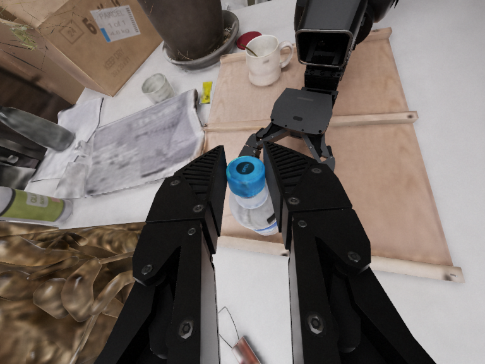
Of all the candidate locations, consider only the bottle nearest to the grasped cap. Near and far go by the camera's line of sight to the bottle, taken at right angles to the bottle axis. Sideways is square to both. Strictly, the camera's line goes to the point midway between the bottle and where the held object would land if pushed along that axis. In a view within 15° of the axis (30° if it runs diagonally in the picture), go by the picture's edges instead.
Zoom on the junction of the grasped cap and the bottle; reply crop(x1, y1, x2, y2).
crop(210, 130, 310, 230)
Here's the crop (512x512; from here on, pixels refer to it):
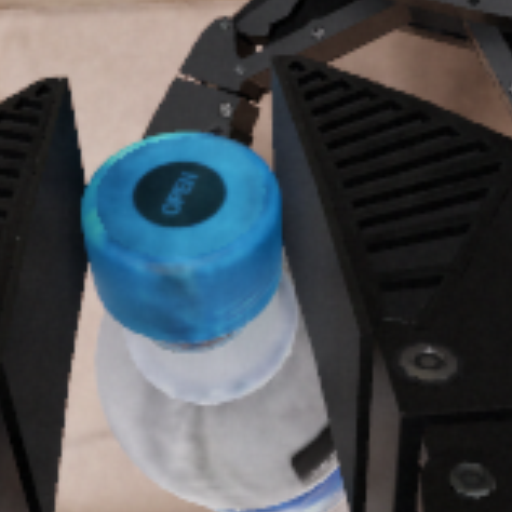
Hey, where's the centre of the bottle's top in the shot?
(193,288)
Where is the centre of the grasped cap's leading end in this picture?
(187,267)
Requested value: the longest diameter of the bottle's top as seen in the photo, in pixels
143 px
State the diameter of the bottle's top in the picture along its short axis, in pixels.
132 px
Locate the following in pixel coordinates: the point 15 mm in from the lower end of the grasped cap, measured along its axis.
(180,202)
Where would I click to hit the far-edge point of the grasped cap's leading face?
(148,208)
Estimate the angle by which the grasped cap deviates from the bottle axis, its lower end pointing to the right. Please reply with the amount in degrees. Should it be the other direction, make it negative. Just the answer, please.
-15
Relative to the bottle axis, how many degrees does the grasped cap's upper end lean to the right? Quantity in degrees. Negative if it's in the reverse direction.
15
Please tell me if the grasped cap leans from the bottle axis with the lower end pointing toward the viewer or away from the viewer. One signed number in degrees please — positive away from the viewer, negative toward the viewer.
-15
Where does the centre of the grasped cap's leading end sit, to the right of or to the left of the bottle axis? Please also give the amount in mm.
right, 0.8 mm
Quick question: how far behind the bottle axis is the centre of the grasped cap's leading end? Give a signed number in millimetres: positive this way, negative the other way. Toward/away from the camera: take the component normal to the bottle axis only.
0.4
